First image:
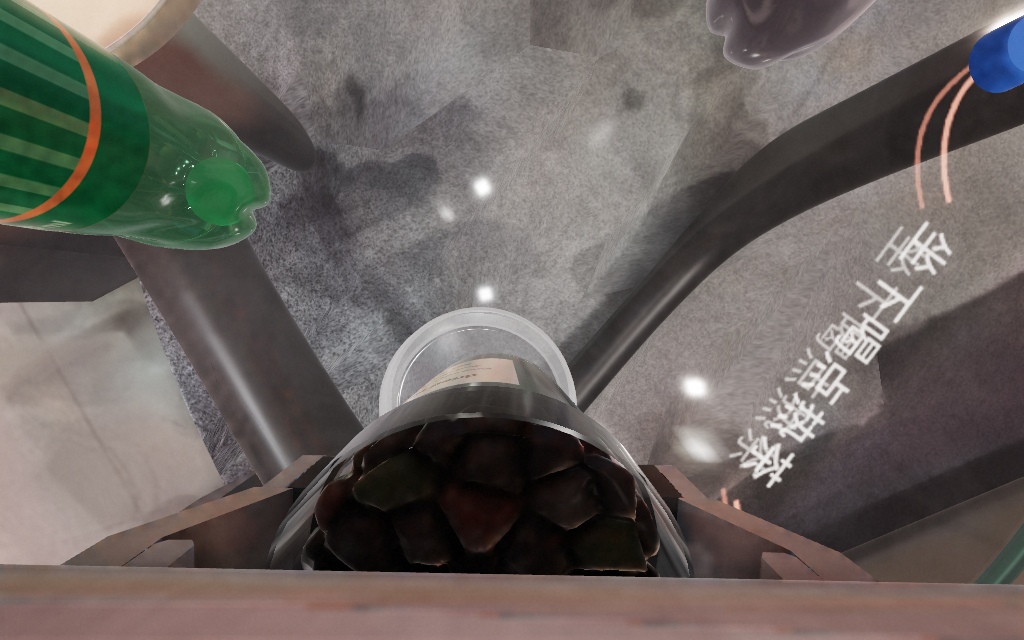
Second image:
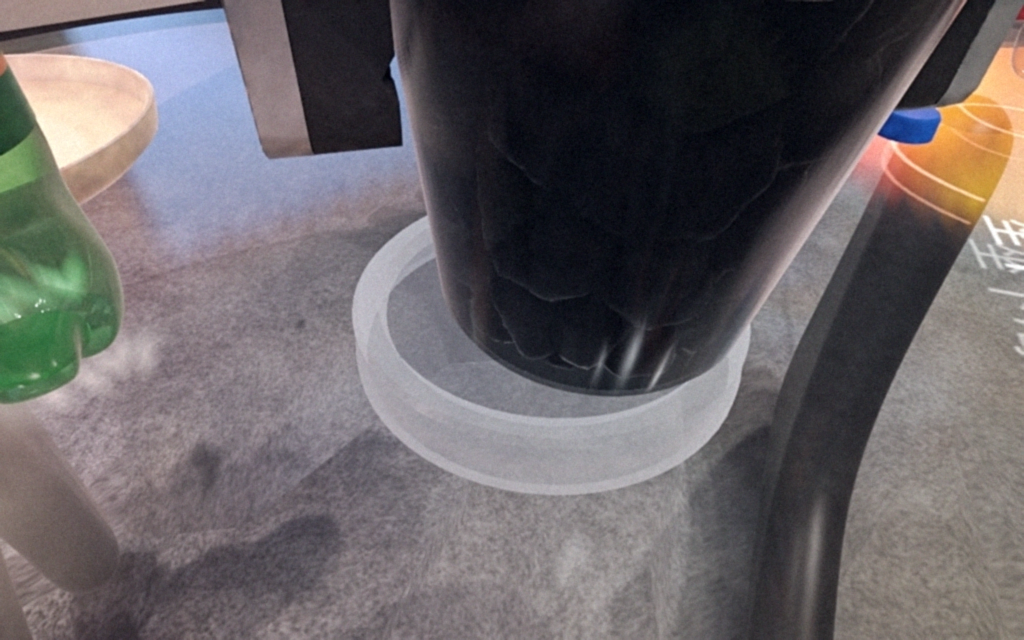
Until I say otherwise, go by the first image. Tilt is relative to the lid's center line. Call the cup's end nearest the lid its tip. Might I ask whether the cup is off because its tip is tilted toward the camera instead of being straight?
Yes
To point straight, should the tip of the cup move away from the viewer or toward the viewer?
away
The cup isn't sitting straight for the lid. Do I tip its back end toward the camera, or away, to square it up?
Toward
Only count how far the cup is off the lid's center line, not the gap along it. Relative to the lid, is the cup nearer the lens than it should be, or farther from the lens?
Farther
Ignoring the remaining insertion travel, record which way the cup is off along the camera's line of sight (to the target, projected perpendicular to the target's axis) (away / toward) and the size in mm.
Away, 3.1 mm
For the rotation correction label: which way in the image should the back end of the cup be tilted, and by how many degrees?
Left, 2°
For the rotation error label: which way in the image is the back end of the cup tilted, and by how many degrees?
Right, 2°
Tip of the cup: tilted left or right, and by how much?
Left by 2°
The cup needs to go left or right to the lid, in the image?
Left
